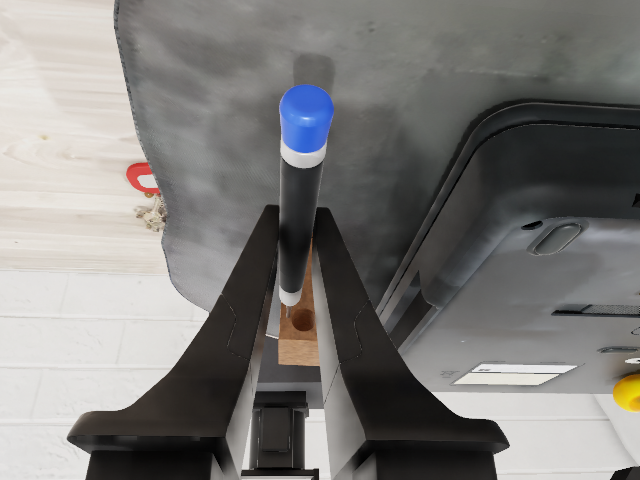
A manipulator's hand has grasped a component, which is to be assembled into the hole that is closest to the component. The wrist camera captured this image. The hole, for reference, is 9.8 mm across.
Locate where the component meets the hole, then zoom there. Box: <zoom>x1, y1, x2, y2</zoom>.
<zoom>220, 250, 330, 360</zoom>
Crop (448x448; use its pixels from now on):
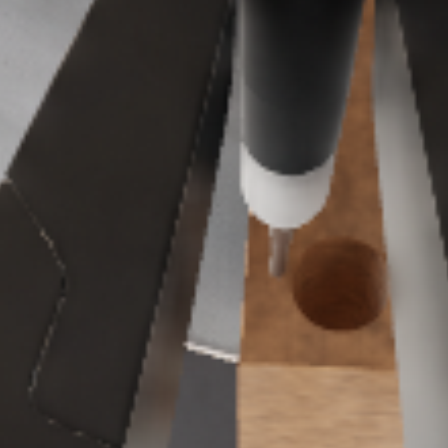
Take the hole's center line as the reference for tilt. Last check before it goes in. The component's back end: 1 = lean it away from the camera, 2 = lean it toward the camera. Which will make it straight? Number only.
2
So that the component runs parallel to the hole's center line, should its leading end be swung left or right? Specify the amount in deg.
1 degree right
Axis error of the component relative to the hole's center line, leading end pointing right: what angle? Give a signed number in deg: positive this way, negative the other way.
-1
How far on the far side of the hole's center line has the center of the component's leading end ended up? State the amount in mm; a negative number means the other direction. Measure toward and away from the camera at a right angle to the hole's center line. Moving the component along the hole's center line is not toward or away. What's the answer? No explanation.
-0.4
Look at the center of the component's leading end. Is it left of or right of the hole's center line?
left
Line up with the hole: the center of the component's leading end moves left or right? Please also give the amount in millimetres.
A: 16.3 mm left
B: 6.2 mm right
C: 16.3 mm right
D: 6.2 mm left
B
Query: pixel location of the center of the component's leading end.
(277,278)
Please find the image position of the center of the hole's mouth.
(341,283)
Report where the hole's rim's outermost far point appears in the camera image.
(344,236)
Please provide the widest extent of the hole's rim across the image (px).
100
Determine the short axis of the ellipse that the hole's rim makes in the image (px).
95
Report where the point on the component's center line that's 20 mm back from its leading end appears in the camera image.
(285,185)
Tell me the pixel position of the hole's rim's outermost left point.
(291,279)
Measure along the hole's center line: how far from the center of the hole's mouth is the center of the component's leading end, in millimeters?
1.1 mm
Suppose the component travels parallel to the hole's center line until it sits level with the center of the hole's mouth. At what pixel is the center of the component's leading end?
(277,282)
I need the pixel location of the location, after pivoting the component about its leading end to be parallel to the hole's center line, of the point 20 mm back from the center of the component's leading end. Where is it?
(281,202)
